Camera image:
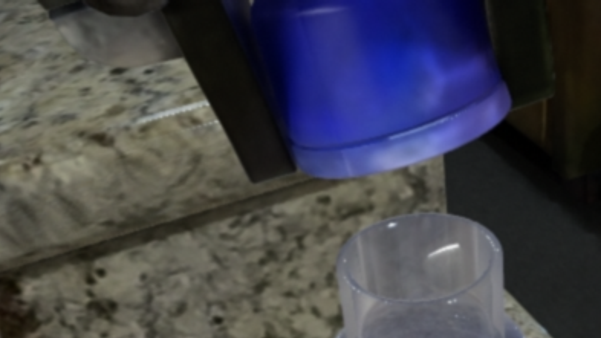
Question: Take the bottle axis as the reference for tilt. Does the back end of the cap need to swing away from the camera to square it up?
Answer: No
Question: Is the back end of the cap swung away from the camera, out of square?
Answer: Yes
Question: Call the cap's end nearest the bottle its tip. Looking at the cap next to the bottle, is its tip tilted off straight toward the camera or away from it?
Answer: Its tip is tilted off toward the camera.
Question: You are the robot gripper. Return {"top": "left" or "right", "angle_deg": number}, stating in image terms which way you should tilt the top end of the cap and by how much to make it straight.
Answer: {"top": "right", "angle_deg": 11}
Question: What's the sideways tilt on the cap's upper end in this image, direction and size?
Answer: Left, 11°
